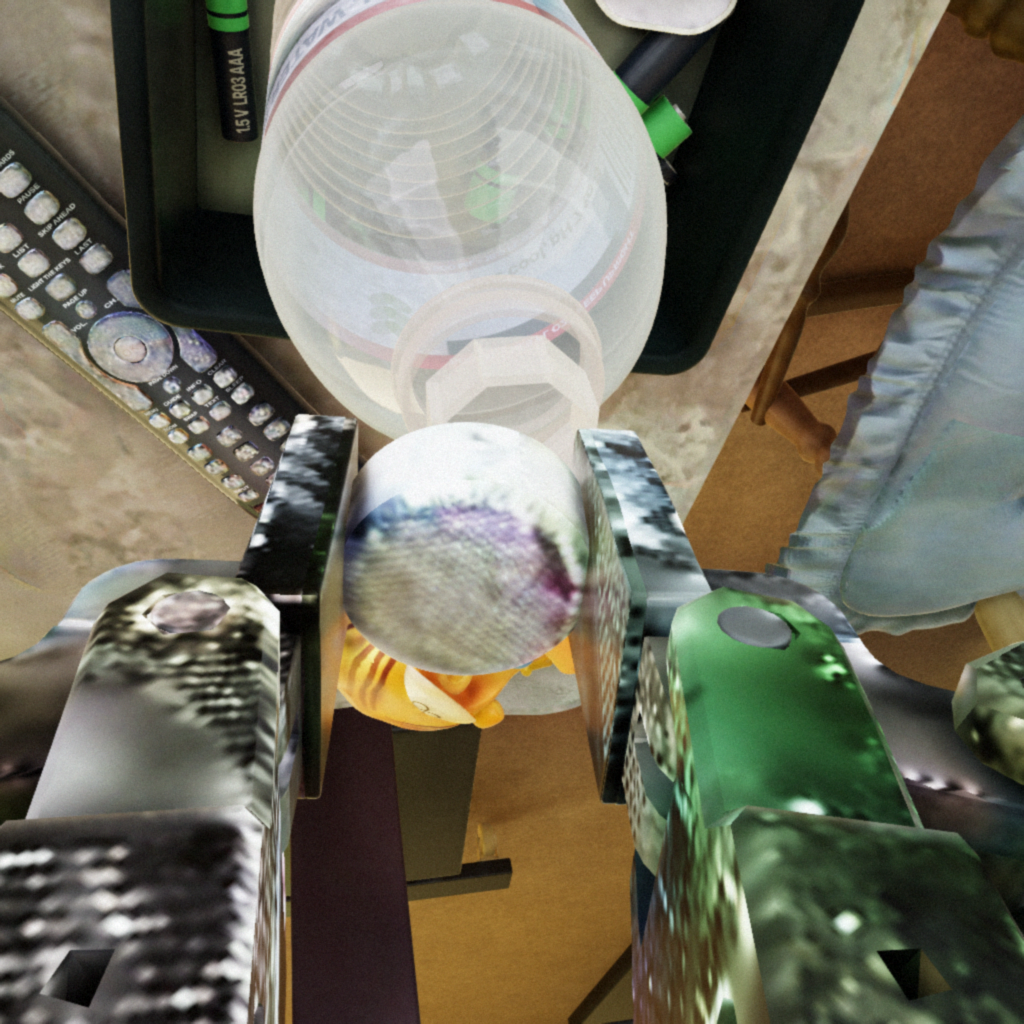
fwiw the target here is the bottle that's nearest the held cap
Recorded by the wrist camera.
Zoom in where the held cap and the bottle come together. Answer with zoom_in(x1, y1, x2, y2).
zoom_in(180, 220, 750, 790)
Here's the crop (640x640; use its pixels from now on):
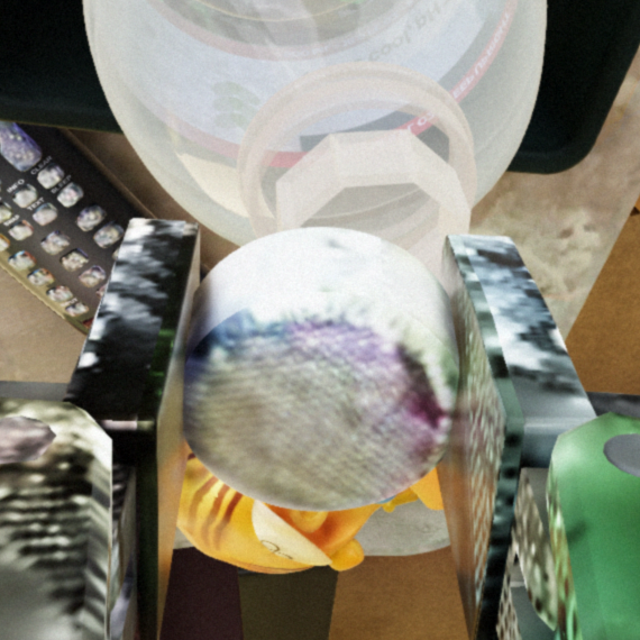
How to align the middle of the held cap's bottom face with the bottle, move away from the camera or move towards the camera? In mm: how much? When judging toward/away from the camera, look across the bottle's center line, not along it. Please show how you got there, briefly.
Leading end at (321, 344), bottle at (376, 249)
Gap along the axis ≈ 13.7 mm
Pushed straight on, it lands at (305, 253)
Its miss has a component of 10.9 px towards the camera
Scale that way ≈ 7.03 px/mm
Offset = 10.9 / 7.03 = 1.6 mm
Final answer: away, 1.6 mm
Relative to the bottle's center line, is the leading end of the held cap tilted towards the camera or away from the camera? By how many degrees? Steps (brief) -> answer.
If it were straight, the held cap would be seen about 46° from end-on
It's seen about 37° from end-on
Its rear end leans 46 - 37 = 9° towards the camera, so its leading end points away from the camera
Final answer: away, 9°
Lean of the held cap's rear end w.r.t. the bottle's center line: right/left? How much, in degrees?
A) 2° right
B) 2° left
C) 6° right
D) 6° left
D
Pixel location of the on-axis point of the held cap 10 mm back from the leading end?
(321, 411)
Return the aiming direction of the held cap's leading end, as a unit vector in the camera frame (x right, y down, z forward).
[-0.04, -0.59, 0.81]
